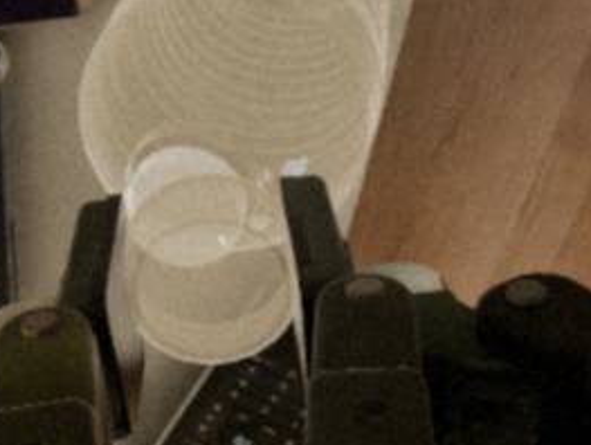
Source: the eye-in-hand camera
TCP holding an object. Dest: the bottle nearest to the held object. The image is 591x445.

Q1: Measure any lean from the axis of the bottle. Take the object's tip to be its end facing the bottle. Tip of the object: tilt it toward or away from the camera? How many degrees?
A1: Toward, 9.6°
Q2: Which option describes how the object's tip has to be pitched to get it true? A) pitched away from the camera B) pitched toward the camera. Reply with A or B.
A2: B
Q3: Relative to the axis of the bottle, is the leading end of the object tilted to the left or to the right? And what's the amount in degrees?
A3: left, 9.1 deg
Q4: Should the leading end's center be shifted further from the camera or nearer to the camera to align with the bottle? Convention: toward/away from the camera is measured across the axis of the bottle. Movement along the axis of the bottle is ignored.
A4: further
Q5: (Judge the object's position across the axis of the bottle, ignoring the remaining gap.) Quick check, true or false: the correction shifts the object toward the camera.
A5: False
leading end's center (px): [210, 254]
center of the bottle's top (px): [180, 217]
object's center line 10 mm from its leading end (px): [211, 286]
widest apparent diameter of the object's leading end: 179 px
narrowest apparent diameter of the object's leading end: 157 px
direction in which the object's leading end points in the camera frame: [0.03, -0.49, 0.87]
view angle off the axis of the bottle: 34.2 deg
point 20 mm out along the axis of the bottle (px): [154, 280]
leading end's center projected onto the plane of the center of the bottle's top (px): [236, 181]
